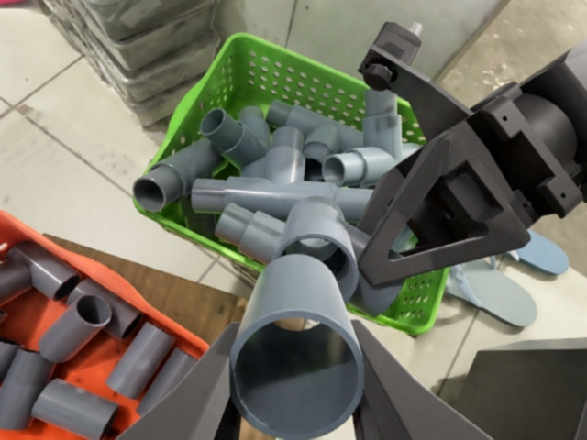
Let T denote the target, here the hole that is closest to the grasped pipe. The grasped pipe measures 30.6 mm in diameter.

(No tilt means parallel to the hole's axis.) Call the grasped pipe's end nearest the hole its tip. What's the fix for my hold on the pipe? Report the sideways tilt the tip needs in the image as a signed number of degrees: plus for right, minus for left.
3°
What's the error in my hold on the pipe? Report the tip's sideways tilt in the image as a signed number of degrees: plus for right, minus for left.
-3°
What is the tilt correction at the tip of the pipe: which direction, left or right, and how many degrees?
Right, 3°
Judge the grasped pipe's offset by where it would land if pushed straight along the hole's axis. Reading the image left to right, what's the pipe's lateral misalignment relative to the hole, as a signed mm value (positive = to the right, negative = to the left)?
-6 mm
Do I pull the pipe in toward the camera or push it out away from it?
Push it out away from the camera, 1 mm.
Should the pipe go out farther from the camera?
Yes
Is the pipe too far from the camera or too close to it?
Too close to the camera, by 1 mm.
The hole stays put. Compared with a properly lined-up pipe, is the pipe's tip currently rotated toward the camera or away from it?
The tip is rotated 6° away from the camera.
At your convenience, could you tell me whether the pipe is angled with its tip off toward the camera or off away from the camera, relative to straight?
Away
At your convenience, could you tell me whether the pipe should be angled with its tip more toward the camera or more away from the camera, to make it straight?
Toward
